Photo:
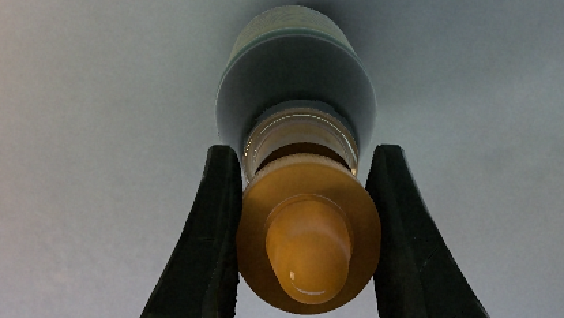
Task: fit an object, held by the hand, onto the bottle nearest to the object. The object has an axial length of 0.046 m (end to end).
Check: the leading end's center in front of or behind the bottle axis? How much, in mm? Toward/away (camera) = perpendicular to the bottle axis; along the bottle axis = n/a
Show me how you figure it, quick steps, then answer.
Leading end at [304, 222], bottle at [303, 192]
Gap along the axis ≈ 9.2 mm
Pushed straight on, it lands at [302, 204]
Its miss has a component of 12.4 px away from the viewer
Scale that way ≈ 3.89 px/mm
Offset = 12.4 / 3.89 = 3.2 mm
Final answer: behind, 3.2 mm
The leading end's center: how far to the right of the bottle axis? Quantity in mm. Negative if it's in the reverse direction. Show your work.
Leading end at [304, 222], bottle at [303, 192]
Gap along the axis ≈ 9.2 mm
Pushed straight on, it lands at [302, 204]
Its miss has a component of 1.9 px to the left
Scale that way ≈ 4.16 px/mm
Offset = 1.9 / 4.16 = 0.5 mm
Final answer: -0.5
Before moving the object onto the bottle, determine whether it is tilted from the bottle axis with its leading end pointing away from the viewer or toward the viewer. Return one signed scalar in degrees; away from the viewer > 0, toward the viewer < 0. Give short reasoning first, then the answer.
If it were straight, the object would be seen about 26° from end-on
It's seen about 10° from end-on
Its back end leans 26 - 10 = 16° toward the viewer, so its leading end points away from the viewer
Final answer: 16
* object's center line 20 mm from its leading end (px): [307, 239]
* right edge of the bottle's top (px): [356, 187]
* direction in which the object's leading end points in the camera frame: [-0.01, 0.06, 1.00]
